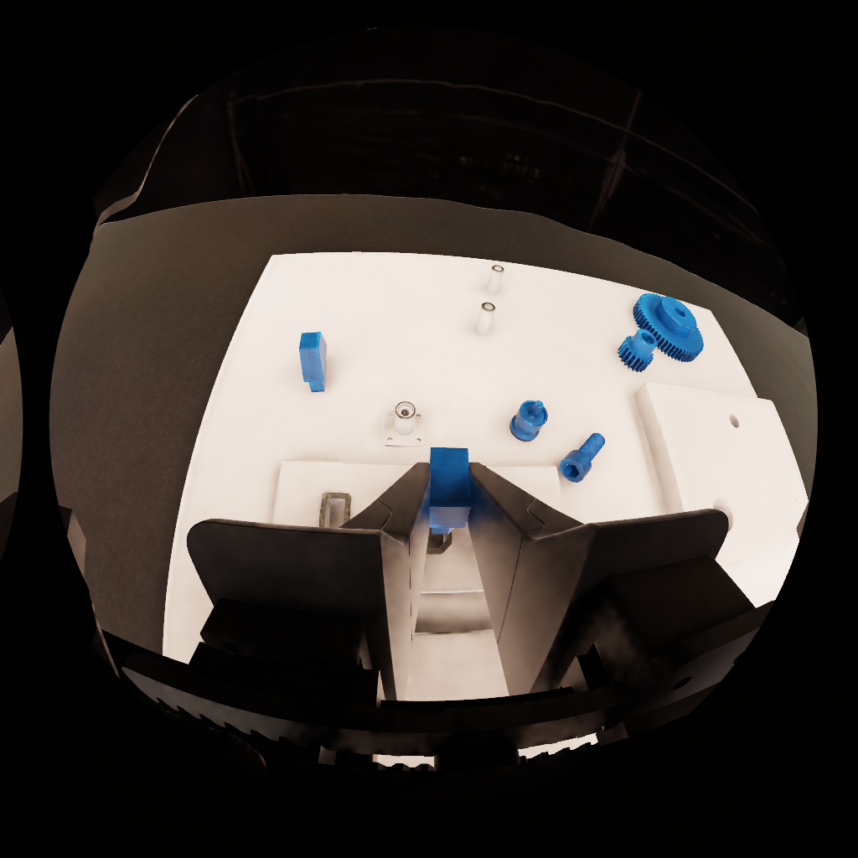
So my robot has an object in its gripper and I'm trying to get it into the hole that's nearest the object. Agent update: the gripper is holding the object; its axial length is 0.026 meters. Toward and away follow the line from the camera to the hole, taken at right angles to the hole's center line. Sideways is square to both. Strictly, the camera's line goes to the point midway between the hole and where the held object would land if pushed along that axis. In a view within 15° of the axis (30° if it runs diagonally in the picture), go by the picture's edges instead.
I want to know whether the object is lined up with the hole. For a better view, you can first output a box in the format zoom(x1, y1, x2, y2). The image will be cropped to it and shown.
zoom(390, 450, 510, 570)
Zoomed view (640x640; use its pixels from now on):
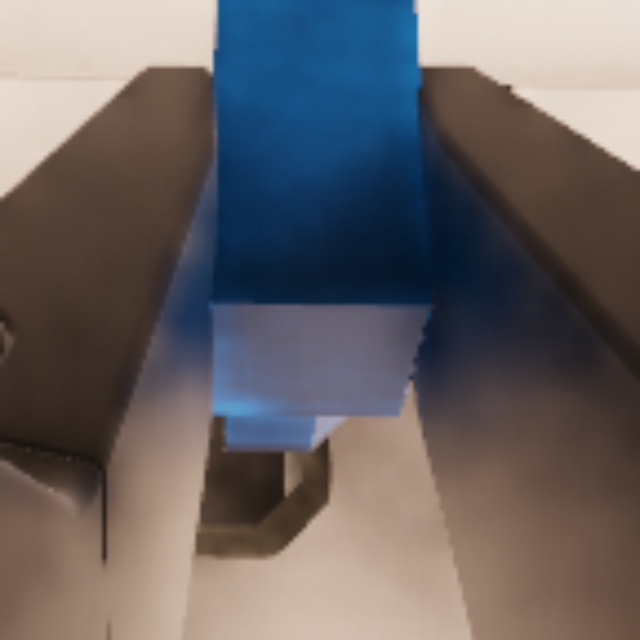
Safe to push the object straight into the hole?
No. Swing the object's upper end 8° right and 7° closer to the camera, pivoting on its bottom. Move the object 1.9 mm left and 4.2 mm closer to the camera. Then push it straight in.
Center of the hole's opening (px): (231, 398)
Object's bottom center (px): (292, 333)
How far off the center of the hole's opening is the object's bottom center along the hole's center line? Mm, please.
Unclear from nearly end-on: probably 0 to 14 mm. A look from the side would settle it.
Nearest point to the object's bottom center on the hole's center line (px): (241, 375)
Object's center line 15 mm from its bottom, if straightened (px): (324, 266)
